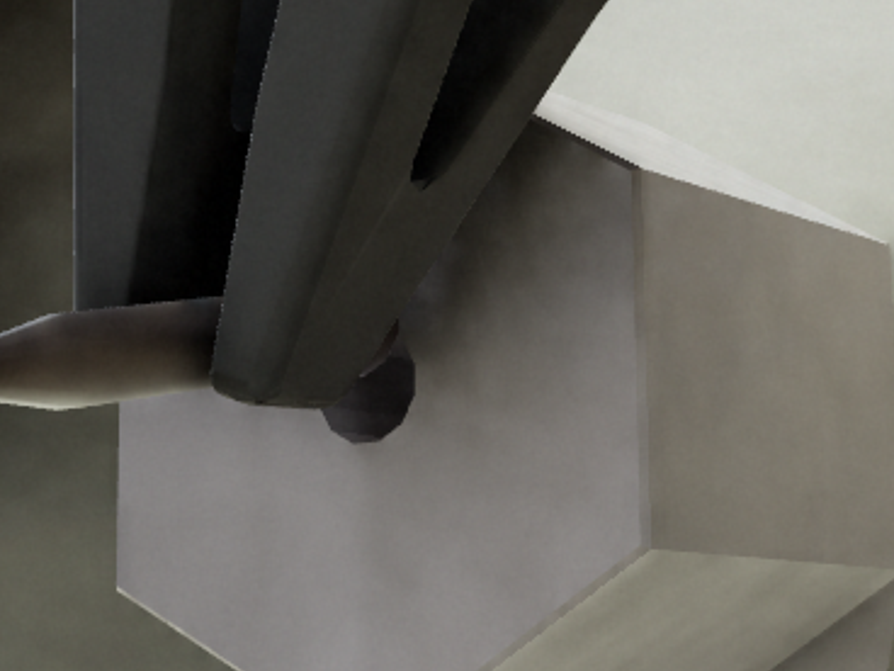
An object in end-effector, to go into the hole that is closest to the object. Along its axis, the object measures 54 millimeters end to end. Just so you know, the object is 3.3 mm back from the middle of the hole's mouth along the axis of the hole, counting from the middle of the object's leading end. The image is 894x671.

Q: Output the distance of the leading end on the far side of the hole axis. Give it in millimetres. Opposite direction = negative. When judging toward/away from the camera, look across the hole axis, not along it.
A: -0.7

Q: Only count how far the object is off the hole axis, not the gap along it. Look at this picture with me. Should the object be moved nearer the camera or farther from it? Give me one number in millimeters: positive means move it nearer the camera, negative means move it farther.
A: -0.7 mm

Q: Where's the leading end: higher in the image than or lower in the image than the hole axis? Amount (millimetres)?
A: 3.9 mm higher

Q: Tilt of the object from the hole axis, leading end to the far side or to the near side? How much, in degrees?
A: 14.8° to the far side

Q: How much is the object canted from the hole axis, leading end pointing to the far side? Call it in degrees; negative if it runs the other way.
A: 14.8

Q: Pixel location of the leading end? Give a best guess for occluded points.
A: [357, 323]

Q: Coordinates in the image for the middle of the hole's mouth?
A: [366, 384]

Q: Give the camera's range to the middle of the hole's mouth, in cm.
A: 20.2 cm

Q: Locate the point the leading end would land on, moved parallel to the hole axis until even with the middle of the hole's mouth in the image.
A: [385, 328]

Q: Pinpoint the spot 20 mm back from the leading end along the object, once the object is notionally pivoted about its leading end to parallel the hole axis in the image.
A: [164, 287]
